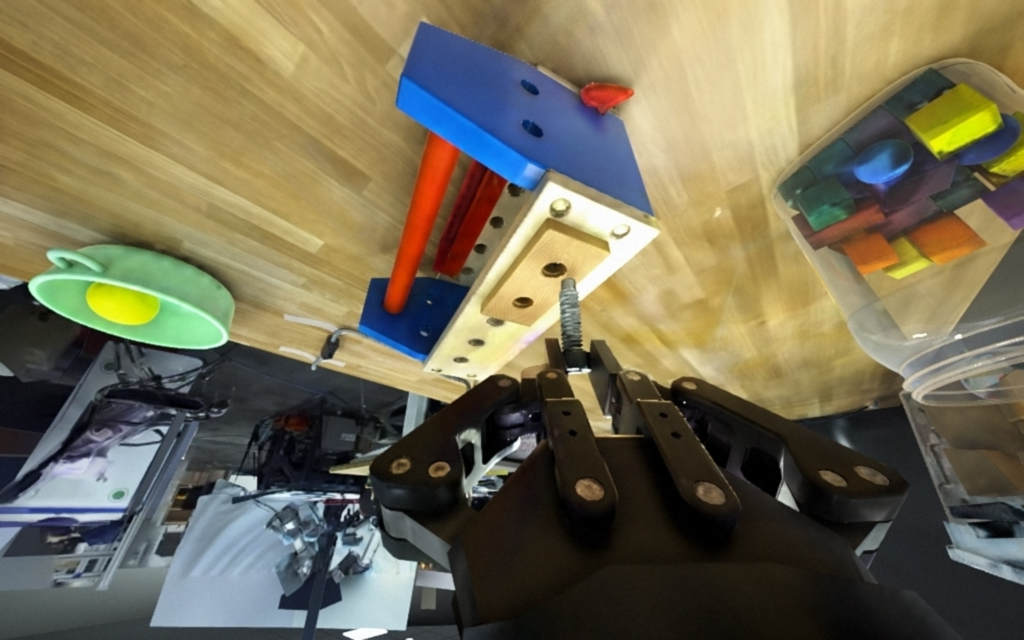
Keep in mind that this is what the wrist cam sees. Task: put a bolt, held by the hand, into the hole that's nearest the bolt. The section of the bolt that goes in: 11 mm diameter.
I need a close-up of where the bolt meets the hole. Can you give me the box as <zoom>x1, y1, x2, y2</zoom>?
<zoom>520, 240, 650, 370</zoom>
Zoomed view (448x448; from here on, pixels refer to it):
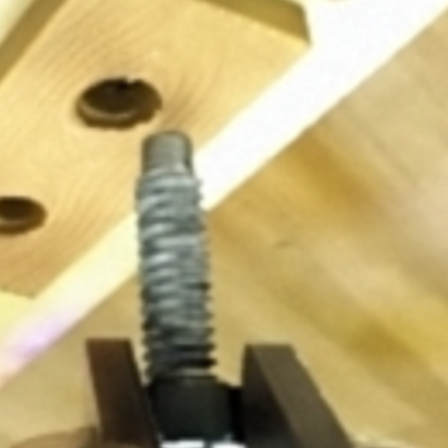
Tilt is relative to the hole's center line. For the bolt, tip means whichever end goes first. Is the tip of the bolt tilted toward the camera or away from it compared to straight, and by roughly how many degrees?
Toward the camera, 14°
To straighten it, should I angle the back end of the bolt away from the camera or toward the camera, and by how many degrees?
Toward the camera, 14 degrees
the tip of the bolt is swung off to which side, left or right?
right
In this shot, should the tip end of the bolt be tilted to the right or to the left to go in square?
It should be tilted to the left.
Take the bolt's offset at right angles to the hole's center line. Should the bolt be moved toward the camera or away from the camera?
toward the camera
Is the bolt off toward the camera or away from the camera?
away from the camera
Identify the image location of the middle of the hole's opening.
(118, 105)
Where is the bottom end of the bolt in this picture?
(166, 139)
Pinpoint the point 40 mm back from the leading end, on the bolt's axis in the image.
(181, 381)
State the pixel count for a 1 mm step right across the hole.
6.2
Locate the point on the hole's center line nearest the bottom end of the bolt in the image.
(120, 128)
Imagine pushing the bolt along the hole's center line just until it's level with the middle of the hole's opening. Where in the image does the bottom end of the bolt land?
(163, 116)
